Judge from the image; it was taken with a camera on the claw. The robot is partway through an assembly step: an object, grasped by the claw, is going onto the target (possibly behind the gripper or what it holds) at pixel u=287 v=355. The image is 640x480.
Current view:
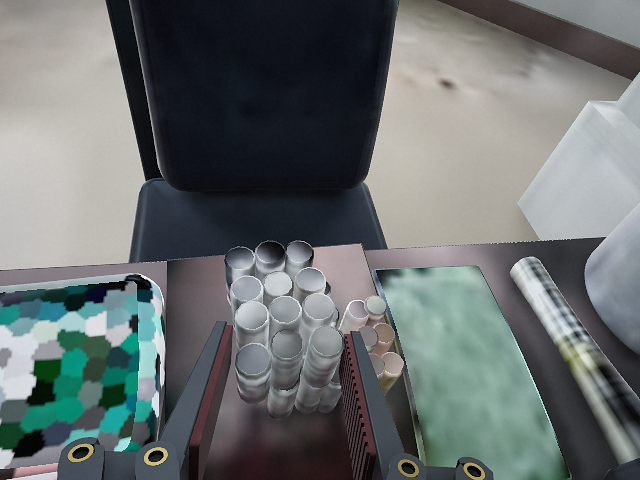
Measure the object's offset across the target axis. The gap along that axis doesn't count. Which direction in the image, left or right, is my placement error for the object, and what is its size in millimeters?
Left, 7.7 mm
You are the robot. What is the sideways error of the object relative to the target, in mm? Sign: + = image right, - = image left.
-7.7 mm
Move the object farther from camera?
Yes
